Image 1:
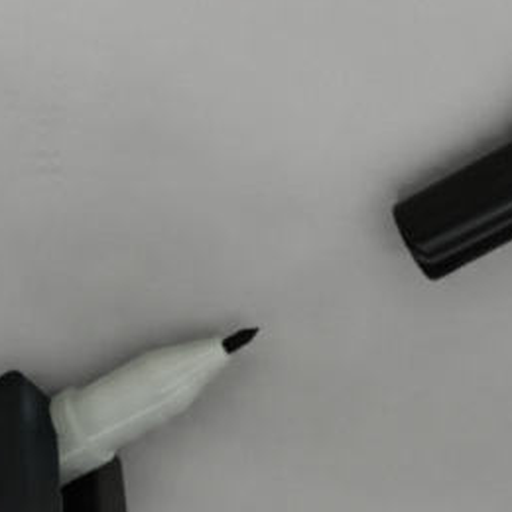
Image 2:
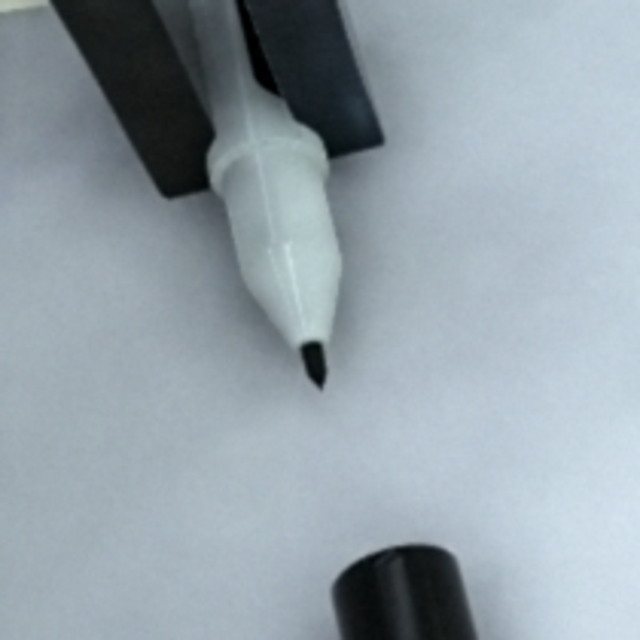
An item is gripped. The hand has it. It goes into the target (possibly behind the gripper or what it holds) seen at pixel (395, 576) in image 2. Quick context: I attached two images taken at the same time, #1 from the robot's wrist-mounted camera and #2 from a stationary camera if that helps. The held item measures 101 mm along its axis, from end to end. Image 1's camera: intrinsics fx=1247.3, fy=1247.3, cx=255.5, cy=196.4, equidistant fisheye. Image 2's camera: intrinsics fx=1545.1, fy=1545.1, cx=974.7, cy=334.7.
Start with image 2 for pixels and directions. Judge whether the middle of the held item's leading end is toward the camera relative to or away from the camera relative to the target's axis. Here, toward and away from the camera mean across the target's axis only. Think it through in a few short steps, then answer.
Image 2: leading end at [321, 391], target at [395, 576]
Image 1: leading end at [260, 327], target at [412, 243]
Let g be the gap along the axis, d the offset away from image 2's camera, and s the offset to the right in image 2
s ≈ -2.3 mm
In image 2 it looks 17.6 mm out along the axis: 0.87 g - 0.49 d = 17.6
In image 1 it looks 0.2 mm across the axis (down is positive): -0.55 d - 0.83 s = 0.2
Solving: g = 22.0 mm, d = 3.1 mm
Answer: Away

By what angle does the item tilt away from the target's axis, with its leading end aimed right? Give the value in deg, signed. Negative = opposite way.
0

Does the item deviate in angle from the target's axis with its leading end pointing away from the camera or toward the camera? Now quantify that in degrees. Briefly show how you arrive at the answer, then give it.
Leading end at [321, 391]
30 mm back along its center line: [263, 143]
If it were straight, that would be at [267, 154]
The difference has a component of 11.5 px toward the camera
At about 7.26 px/mm, that's 11.5 / 7.26 = 1.6 mm
Its tail end leans asin(1.6 / 30) = 3° that way, so its leading end points away from the camera
Answer: Away, 3°

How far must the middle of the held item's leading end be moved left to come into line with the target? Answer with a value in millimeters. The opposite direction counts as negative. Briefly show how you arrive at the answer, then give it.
Leading end at [321, 391], target at [395, 576]
Gap along the axis ≈ 21.9 mm
Pushed straight in, it lands at [369, 601]
Its miss has a component of 30.4 px left
Scale that way ≈ 13.21 px/mm
Offset = 30.4 / 13.21 = 2.3 mm
Answer: -2.3

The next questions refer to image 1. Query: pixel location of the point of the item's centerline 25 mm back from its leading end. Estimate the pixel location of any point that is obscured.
[95, 421]

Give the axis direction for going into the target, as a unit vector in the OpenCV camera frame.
[0.84, -0.48, -0.25]

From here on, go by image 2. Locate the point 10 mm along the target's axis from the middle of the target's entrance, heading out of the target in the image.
[370, 476]

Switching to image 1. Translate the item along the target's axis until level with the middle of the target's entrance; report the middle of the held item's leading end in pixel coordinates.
[418, 242]
